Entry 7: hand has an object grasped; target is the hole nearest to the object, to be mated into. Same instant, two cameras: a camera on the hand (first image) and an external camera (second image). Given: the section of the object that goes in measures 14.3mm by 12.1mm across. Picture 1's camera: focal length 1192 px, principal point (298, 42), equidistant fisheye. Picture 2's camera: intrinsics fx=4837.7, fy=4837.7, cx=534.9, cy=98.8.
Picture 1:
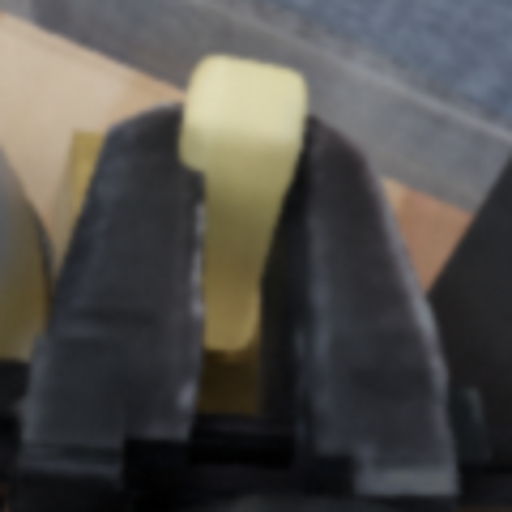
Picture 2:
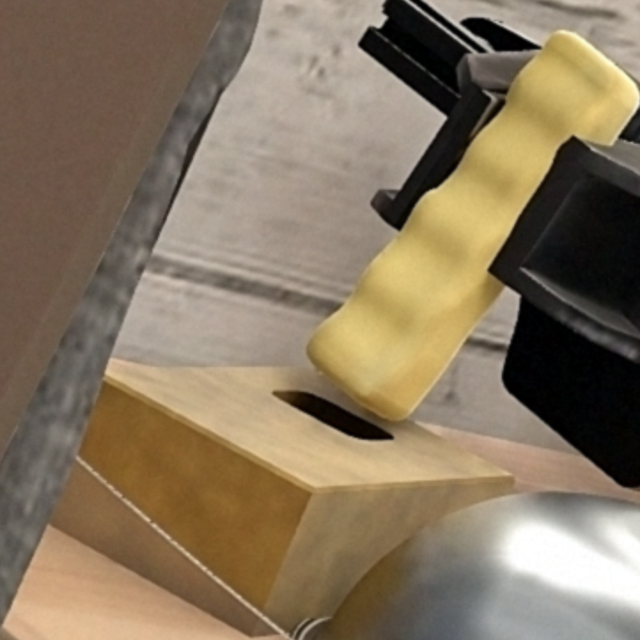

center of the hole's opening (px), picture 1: (200, 327)
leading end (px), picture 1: (205, 317)
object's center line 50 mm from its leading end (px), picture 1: (245, 115)
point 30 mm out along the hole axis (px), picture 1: (259, 191)
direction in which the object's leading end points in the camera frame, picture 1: [-0.16, 0.64, 0.75]
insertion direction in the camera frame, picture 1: [-0.32, 0.76, 0.57]
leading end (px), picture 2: (348, 392)
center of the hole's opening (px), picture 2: (333, 415)
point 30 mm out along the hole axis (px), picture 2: (422, 204)
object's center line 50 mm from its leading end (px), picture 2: (582, 84)
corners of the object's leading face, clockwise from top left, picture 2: (294, 351), (334, 374), (401, 432), (361, 410)
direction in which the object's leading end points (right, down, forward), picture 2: [-0.61, 0.80, 0.02]
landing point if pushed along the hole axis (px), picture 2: (337, 416)
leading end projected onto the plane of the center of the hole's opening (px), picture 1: (199, 331)
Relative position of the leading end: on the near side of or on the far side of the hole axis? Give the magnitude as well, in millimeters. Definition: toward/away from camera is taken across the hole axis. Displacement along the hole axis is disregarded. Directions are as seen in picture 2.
far side, 0.7 mm
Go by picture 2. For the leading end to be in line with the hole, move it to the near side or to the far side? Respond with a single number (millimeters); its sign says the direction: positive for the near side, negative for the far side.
0.7
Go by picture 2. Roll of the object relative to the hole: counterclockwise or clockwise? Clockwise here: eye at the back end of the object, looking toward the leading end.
clockwise
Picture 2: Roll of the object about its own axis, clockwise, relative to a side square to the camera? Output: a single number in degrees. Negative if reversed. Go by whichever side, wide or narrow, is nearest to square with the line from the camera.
32
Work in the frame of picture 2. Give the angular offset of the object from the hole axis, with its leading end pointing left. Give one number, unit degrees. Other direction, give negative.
14
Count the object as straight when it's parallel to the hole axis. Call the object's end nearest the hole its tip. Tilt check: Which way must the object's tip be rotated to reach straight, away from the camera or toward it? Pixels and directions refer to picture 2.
The tip must be rotated 6° away from the camera.
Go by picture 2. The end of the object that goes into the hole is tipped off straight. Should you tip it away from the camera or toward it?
away
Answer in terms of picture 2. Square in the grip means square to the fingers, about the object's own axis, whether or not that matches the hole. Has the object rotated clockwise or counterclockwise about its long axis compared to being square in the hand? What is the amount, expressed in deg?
clockwise, 6°
